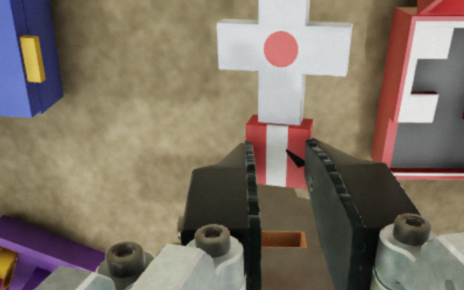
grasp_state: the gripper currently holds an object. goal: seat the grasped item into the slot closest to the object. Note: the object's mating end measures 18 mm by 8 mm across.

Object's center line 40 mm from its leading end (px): [282, 43]

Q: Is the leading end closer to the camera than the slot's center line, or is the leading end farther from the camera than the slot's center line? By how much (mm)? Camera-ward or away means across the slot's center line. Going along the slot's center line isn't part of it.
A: Closer, 7.5 mm

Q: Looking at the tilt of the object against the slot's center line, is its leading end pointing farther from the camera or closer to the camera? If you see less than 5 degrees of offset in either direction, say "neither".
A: neither
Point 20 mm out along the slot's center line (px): [277, 189]
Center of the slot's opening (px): [275, 239]
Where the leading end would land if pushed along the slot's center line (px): [275, 252]

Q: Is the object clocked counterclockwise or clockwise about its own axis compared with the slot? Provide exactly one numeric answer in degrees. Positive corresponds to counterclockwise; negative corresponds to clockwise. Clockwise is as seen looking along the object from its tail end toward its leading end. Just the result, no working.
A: -13

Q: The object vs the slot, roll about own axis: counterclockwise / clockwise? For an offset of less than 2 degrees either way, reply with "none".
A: Clockwise
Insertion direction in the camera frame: [0.00, 0.86, 0.51]
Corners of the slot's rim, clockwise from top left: [249, 231], [301, 232], [303, 247], [248, 246]
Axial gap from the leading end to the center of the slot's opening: 27.6 mm

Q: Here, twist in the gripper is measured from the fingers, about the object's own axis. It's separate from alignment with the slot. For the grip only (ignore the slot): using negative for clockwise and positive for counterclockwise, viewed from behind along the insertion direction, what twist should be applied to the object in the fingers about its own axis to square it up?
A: 14°
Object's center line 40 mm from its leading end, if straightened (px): [284, 43]
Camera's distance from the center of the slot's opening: 15.5 cm
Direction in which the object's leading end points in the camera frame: [0.01, 0.85, 0.52]
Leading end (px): [278, 180]
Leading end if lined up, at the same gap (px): [278, 168]
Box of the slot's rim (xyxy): [248, 231, 303, 247]
